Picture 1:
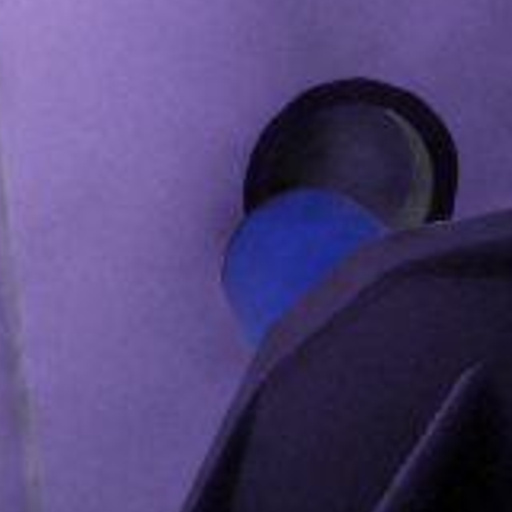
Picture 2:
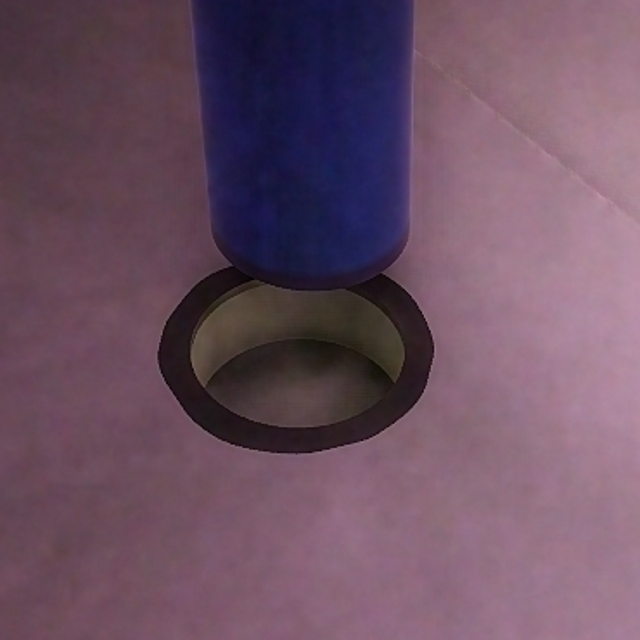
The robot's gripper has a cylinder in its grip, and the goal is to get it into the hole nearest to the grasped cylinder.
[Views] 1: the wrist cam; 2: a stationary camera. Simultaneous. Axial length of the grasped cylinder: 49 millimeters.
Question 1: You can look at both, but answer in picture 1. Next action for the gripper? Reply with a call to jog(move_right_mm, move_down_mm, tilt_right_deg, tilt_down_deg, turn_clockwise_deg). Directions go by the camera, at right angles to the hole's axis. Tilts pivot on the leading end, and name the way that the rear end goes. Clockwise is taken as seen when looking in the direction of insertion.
jog(6.1, -6.4, 0, 0, 0)
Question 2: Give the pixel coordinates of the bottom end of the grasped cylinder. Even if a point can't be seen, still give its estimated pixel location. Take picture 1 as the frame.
(305, 269)
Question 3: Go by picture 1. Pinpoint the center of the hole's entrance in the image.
(353, 188)
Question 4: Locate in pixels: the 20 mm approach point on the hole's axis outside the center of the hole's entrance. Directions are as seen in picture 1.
(410, 233)
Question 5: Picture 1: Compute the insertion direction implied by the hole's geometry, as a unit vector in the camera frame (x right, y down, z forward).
[-0.32, -0.15, 0.94]
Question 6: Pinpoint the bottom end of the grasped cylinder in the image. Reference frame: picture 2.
(311, 225)
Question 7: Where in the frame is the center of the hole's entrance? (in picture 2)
(298, 348)
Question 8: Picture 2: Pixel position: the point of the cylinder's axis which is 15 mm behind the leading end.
(305, 80)
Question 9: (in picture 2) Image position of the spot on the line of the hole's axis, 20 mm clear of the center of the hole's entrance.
(290, 161)
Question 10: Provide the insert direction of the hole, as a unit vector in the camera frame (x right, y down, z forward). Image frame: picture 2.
[-0.14, 0.60, 0.79]
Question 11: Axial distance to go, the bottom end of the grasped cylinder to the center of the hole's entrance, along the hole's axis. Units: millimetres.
5 mm
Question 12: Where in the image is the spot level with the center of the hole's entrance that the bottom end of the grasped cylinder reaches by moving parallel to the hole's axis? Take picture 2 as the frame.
(313, 271)
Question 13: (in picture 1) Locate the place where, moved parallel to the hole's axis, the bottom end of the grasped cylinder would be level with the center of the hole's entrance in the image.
(294, 255)
